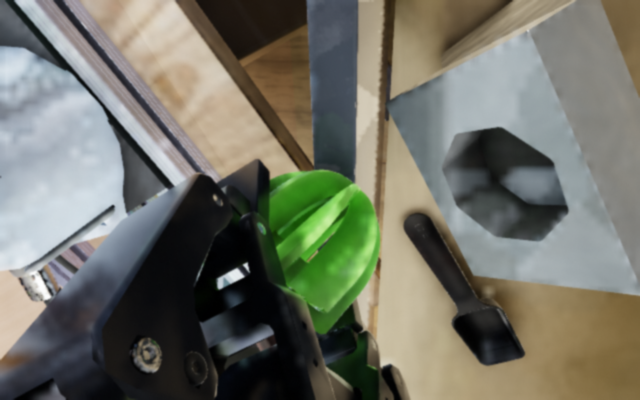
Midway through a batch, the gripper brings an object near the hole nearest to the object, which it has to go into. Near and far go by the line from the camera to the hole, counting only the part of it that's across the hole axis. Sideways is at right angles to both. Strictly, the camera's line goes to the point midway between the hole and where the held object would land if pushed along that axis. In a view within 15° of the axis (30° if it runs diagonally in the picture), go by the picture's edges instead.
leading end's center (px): (359, 190)
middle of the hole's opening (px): (497, 187)
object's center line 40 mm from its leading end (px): (289, 258)
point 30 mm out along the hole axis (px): (456, 222)
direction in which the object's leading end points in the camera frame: [0.71, -0.67, 0.22]
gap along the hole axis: 54.4 mm
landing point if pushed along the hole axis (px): (441, 133)
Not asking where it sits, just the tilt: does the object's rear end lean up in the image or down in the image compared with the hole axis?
down
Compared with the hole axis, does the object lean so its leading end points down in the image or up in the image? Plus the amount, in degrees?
up, 7 deg
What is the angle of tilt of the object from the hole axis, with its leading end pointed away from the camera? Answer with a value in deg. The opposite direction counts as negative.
-13
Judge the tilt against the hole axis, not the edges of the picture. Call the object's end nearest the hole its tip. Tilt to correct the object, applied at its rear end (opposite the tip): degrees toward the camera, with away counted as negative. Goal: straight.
13°
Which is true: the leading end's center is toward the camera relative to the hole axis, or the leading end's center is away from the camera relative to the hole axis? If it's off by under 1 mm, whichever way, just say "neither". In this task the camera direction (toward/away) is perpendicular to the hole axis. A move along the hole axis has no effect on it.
away
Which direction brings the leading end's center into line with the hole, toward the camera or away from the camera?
toward
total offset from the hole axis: 35.2 mm
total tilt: 15 deg
